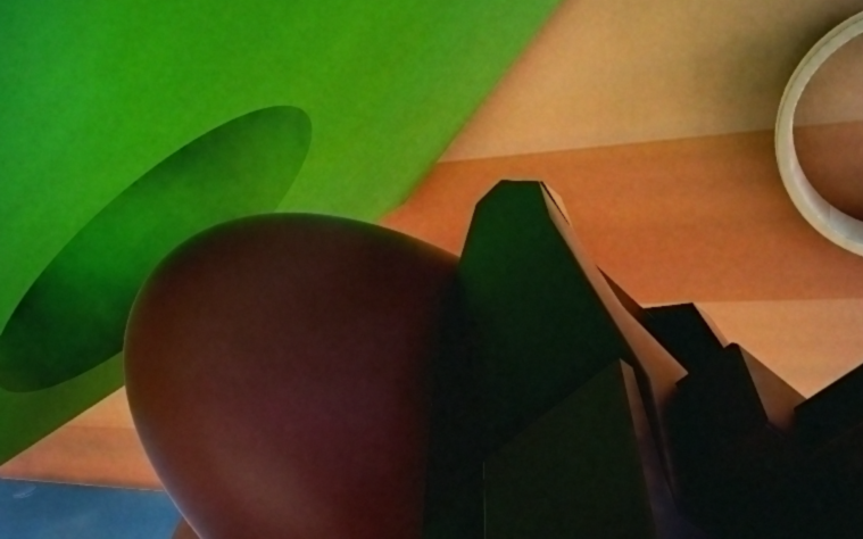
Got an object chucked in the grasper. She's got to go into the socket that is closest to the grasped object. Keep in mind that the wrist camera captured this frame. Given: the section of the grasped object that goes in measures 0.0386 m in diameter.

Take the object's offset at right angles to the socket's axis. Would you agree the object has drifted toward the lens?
Yes
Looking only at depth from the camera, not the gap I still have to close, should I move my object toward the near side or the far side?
Toward the far side.
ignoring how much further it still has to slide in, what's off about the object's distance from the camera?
it's too close
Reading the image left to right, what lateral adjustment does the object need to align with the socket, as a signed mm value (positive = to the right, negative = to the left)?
+2.6 mm
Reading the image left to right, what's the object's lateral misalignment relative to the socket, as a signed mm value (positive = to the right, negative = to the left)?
-2.6 mm
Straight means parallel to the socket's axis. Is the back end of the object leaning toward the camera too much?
No
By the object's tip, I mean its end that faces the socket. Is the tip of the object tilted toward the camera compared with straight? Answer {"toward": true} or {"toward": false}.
{"toward": true}
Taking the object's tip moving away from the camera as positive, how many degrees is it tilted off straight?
-15°
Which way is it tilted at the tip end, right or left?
left
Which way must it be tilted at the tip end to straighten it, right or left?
right
